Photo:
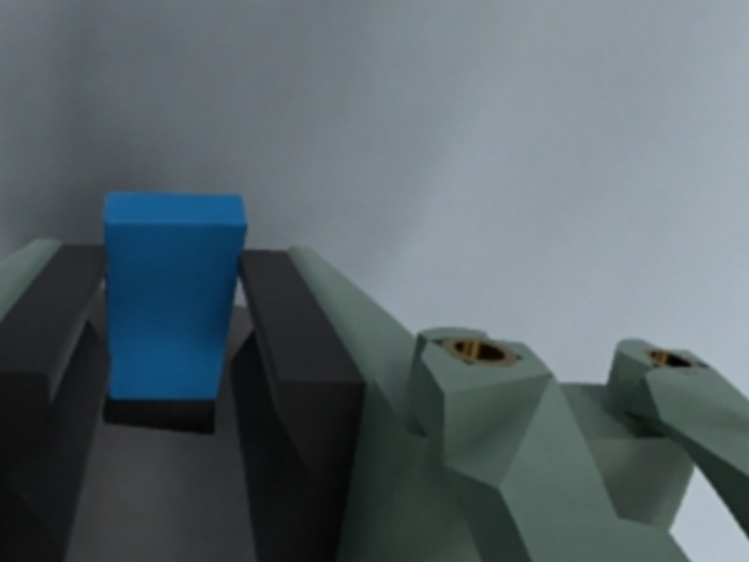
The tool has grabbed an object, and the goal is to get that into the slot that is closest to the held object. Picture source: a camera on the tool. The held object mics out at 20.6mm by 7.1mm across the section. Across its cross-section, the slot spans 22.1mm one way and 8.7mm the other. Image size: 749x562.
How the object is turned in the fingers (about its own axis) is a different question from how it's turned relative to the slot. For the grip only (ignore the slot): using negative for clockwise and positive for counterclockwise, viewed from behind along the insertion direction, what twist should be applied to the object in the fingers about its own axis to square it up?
-4°
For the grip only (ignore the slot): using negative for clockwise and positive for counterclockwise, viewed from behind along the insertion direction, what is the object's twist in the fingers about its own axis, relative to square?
4°
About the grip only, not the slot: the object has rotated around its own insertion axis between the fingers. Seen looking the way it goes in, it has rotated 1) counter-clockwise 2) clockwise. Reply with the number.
1
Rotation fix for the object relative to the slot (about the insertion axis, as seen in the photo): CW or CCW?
CW
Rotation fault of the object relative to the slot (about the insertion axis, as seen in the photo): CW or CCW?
CCW
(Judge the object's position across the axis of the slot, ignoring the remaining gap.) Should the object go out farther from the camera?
No
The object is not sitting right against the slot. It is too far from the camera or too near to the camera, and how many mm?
Too far from the camera, by 3.7 mm.
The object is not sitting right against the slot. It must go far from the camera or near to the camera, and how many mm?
Near to the camera, by 3.7 mm.
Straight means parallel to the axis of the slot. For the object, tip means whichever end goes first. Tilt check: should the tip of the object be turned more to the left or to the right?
left
